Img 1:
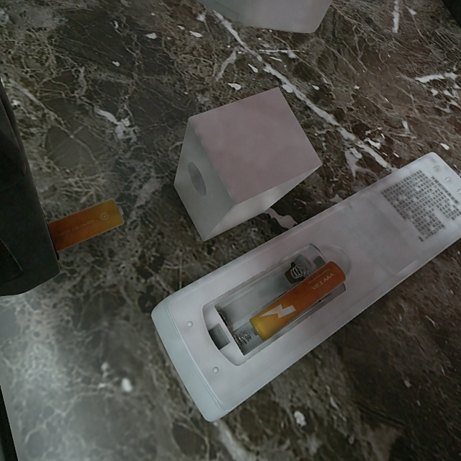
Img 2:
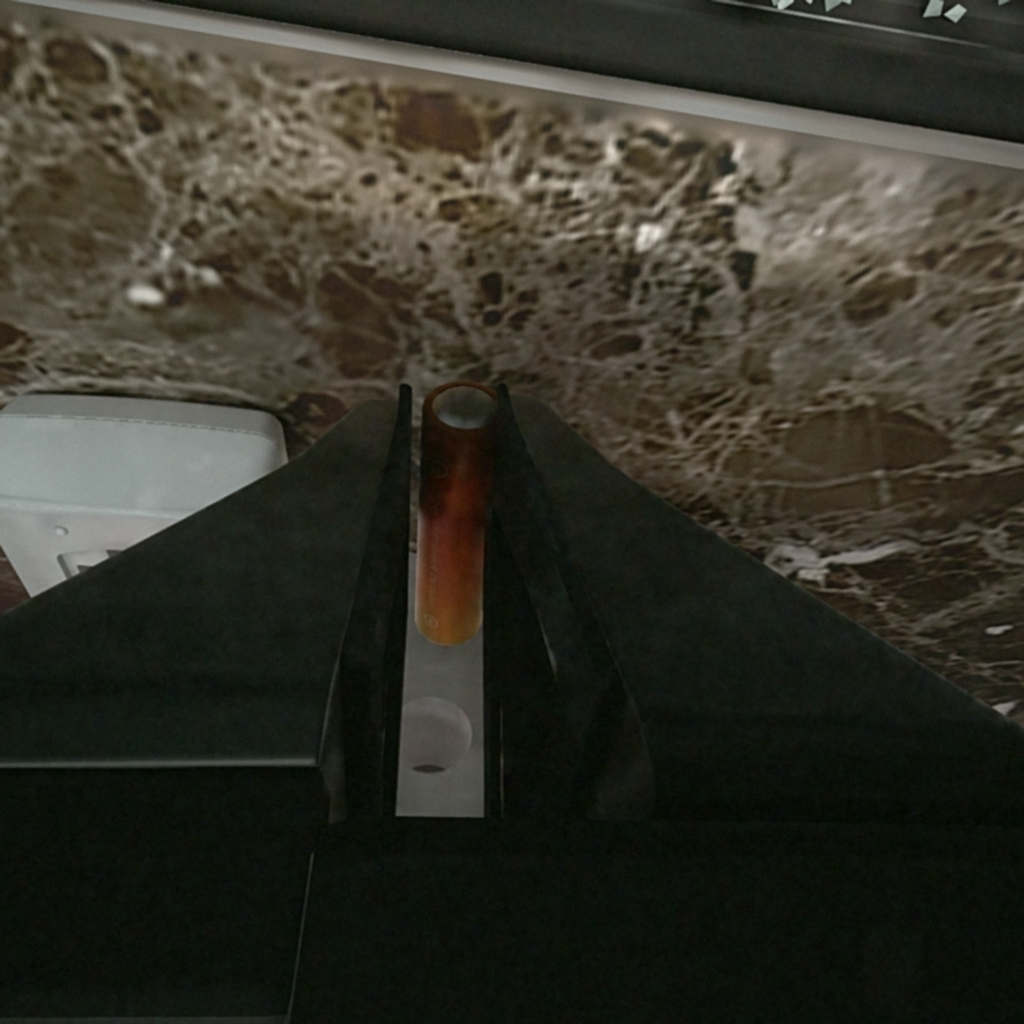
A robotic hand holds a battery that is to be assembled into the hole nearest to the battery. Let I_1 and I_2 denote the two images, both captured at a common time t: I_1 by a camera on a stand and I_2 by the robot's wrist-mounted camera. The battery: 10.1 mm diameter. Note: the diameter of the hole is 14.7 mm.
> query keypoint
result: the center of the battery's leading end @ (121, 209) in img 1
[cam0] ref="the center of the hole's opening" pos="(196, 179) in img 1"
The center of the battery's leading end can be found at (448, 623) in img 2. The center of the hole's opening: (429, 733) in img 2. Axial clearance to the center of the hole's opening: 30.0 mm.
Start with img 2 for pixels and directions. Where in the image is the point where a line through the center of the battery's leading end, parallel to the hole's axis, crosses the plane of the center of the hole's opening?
(441, 722)
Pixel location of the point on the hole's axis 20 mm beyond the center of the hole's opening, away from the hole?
(432, 671)
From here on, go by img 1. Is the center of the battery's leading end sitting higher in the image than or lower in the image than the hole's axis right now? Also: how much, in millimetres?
Higher, 0.5 mm
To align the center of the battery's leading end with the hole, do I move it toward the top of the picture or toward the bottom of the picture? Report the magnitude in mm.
Down, 0.5 mm
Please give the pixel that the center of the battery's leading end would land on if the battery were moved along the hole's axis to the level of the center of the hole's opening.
(194, 179)
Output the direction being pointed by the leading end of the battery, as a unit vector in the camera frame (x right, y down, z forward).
[0.85, -0.41, 0.32]
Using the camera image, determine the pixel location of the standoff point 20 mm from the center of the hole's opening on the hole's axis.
(148, 199)
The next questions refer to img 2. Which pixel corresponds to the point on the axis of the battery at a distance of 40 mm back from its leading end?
(463, 428)
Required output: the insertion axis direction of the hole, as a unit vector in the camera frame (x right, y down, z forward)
[-0.09, 0.67, 0.73]
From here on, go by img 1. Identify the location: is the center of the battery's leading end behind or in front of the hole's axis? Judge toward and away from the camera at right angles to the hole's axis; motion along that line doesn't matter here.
Behind
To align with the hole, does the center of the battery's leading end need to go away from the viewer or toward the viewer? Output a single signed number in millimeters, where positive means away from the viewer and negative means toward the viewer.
-3.0
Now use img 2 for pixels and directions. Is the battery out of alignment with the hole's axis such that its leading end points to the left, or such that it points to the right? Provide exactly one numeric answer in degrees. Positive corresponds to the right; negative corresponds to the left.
-1
